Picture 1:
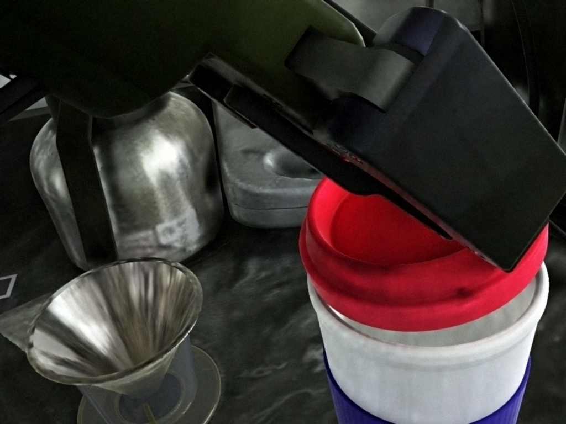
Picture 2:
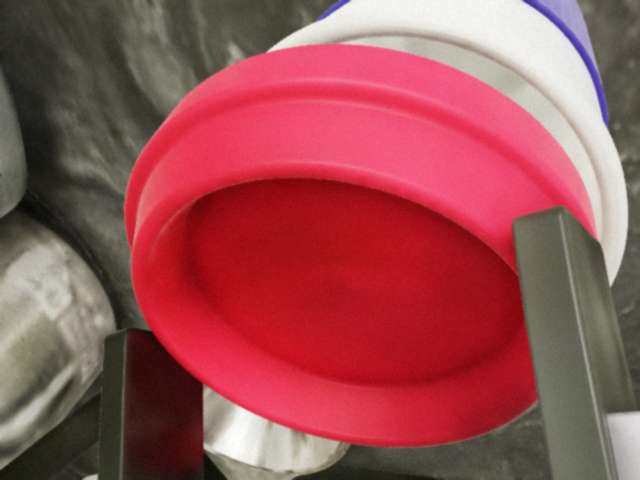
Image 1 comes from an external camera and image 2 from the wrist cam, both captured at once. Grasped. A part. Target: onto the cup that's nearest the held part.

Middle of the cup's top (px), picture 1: (422, 265)
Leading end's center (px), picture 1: (419, 237)
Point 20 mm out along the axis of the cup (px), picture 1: (422, 223)
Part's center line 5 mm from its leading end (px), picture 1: (417, 228)
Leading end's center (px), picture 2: (358, 246)
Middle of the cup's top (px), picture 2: (396, 229)
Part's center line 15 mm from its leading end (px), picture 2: (343, 301)
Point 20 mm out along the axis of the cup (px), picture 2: (373, 286)
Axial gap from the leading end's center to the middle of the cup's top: 8.7 mm
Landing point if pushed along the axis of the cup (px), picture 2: (368, 223)
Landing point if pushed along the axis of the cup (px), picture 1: (419, 255)
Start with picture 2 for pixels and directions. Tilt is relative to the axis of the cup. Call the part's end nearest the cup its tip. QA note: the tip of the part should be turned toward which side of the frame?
Right
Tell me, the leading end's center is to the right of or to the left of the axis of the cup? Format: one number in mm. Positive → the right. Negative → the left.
-5.9
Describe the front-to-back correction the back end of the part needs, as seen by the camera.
Leaning toward the camera
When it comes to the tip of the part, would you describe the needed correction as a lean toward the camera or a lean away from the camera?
Away
